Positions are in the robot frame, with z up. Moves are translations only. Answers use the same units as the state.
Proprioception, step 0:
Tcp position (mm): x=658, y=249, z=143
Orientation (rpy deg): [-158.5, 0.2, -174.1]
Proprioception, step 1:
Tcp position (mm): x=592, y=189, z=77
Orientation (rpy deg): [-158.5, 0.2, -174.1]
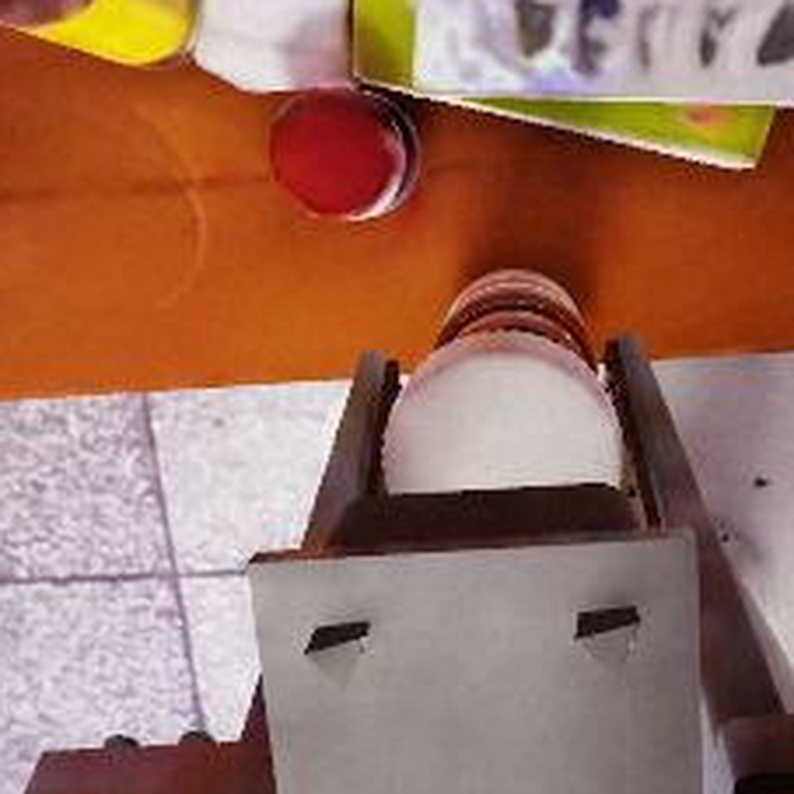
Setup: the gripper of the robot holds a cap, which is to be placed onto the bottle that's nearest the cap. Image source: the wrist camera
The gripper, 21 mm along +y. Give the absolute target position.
x=592, y=210, z=77
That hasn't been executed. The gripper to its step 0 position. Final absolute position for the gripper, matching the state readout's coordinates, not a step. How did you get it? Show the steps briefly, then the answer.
Now at x=592, y=189, z=77
Move by x=66, y=60, z=66
x: 592 + 66 = 658
y: 189 + 60 = 249
z: 77 + 66 = 143
Answer: x=658, y=249, z=143
